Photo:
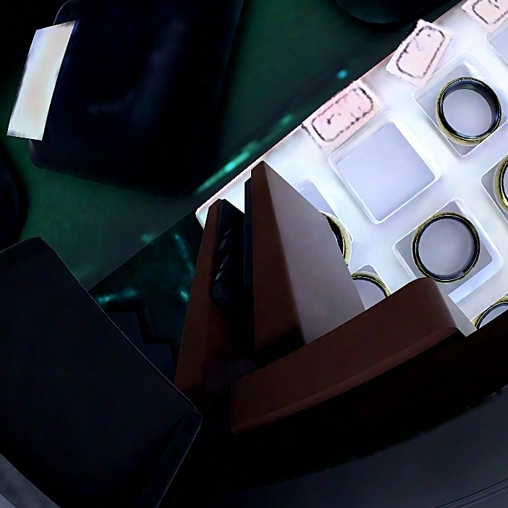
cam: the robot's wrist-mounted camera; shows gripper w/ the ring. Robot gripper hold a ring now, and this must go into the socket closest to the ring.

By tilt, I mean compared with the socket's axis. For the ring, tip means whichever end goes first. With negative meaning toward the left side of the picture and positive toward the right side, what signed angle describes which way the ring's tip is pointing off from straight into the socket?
+7°
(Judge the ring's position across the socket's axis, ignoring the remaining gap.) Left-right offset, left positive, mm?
-7.7 mm
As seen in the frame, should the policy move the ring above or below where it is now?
Above
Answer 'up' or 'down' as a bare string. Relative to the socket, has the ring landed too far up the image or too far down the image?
down
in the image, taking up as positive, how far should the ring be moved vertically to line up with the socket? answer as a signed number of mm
+5.2 mm
